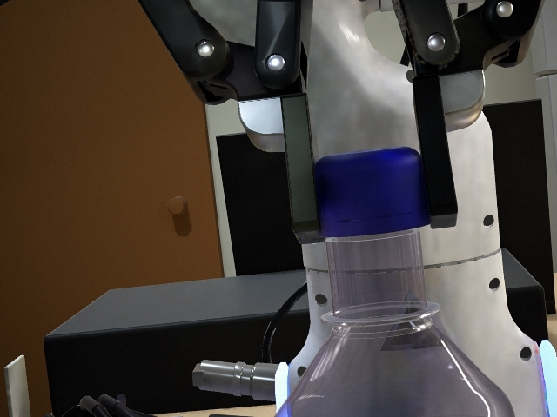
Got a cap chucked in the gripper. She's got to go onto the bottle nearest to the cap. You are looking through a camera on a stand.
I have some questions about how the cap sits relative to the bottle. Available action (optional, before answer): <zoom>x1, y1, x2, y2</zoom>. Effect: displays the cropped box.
<zoom>280, 90, 460, 270</zoom>
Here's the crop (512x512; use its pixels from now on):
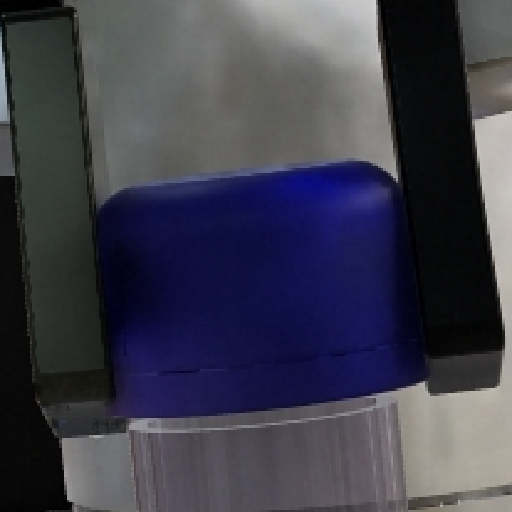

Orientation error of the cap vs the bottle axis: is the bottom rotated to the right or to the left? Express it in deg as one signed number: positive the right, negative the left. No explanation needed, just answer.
1

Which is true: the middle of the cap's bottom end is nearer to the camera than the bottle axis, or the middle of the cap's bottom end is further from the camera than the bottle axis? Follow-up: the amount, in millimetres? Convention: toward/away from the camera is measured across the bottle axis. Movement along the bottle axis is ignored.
Can't tell exactly from this view: probably between 6 mm nearer and 5 mm further. A closer look or another angle would help.
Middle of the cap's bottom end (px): (268, 395)
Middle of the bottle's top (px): (261, 413)
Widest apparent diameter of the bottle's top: 273 px
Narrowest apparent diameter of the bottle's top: 26 px
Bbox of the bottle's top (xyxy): [126, 394, 397, 432]
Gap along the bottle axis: 2 mm
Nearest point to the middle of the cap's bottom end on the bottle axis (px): (259, 394)
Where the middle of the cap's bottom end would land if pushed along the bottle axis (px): (270, 414)
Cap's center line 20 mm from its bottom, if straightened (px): (245, 180)
